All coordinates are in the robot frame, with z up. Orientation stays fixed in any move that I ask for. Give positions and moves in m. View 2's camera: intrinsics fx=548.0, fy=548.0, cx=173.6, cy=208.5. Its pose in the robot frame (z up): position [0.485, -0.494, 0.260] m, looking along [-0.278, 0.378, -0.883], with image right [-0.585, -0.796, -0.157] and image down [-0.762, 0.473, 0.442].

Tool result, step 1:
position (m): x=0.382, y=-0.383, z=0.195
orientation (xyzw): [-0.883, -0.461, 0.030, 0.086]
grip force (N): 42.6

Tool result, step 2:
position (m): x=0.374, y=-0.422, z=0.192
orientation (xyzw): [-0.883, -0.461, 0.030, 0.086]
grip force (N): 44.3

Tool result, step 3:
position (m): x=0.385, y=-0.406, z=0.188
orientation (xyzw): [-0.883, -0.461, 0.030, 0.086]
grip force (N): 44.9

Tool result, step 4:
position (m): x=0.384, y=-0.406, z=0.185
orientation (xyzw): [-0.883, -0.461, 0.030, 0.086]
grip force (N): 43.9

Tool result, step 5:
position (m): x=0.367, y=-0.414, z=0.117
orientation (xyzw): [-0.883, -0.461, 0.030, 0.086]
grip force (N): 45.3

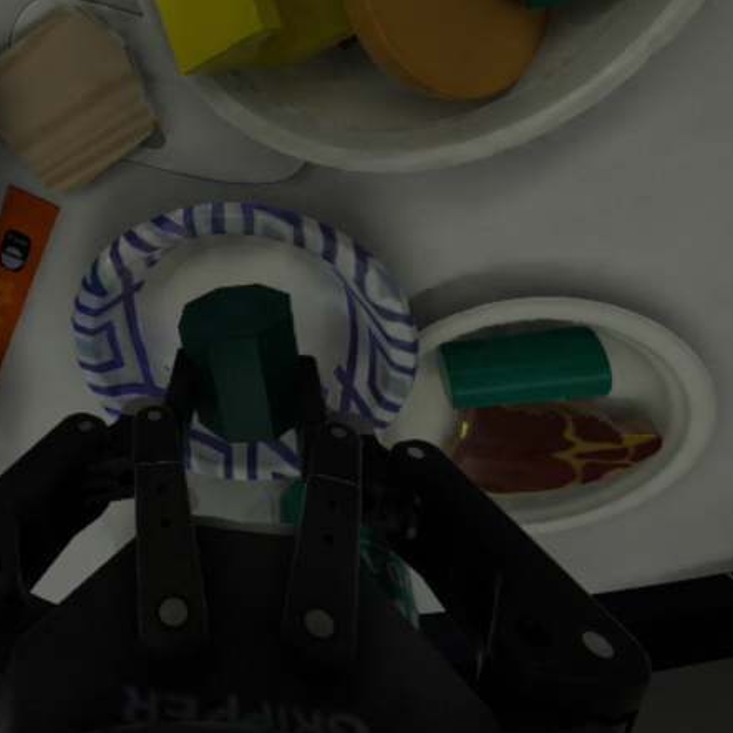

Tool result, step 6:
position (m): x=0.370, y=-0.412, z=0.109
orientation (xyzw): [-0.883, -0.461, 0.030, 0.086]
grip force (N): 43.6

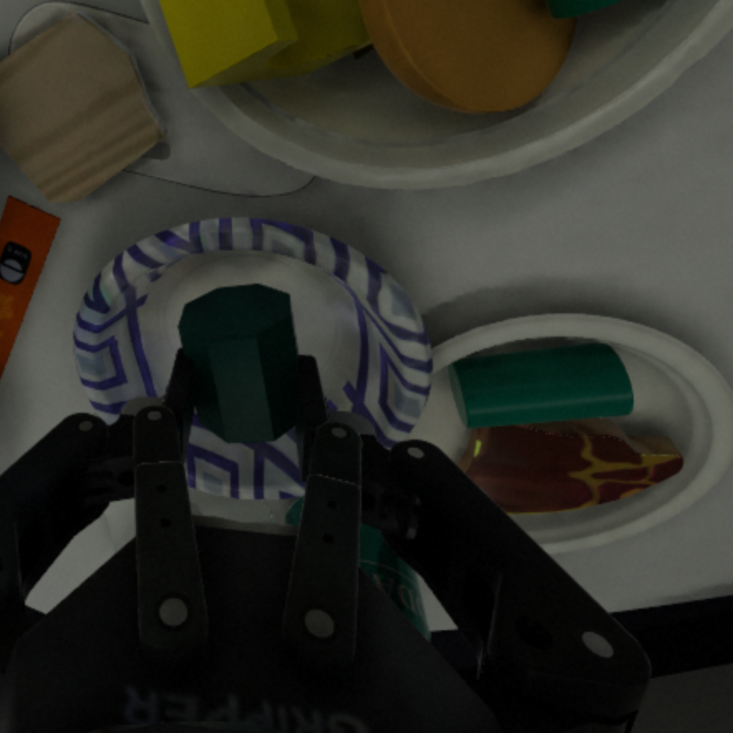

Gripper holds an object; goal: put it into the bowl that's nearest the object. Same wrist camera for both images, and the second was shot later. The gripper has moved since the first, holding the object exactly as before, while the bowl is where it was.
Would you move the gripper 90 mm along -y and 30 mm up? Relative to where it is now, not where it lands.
x=0.000, y=-0.090, z=0.030
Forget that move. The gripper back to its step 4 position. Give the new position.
x=0.384, y=-0.406, z=0.185
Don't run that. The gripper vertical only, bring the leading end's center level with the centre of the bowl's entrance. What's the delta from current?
x=0.000, y=0.000, z=-0.006
